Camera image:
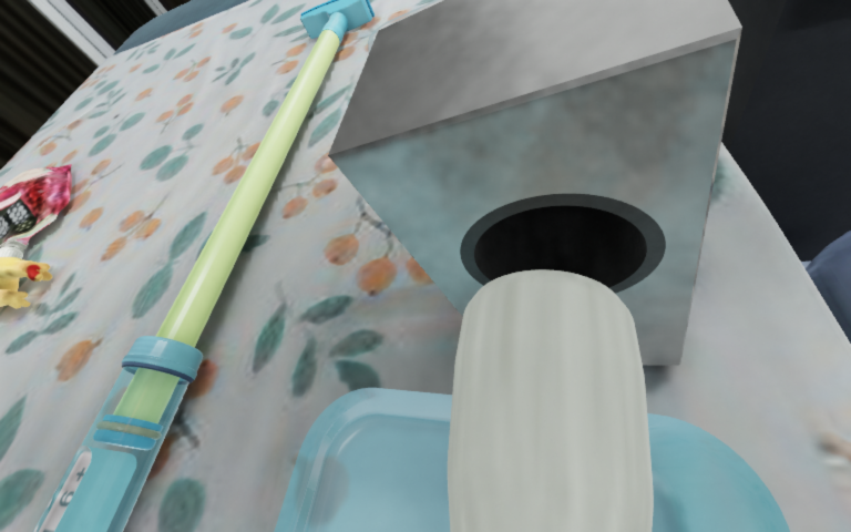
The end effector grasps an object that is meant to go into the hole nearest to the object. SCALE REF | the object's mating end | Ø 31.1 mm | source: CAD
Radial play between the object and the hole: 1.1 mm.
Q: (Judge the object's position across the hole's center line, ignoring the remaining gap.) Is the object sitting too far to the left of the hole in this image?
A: Yes
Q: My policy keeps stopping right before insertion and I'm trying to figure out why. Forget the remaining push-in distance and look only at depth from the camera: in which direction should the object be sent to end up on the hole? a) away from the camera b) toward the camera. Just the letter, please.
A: b
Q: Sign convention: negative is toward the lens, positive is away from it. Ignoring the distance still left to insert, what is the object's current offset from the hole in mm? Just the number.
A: 0.8
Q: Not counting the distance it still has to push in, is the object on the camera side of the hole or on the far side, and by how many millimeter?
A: On the far side, 0.8 mm.
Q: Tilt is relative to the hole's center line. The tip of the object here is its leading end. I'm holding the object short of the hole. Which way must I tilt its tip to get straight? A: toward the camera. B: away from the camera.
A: A
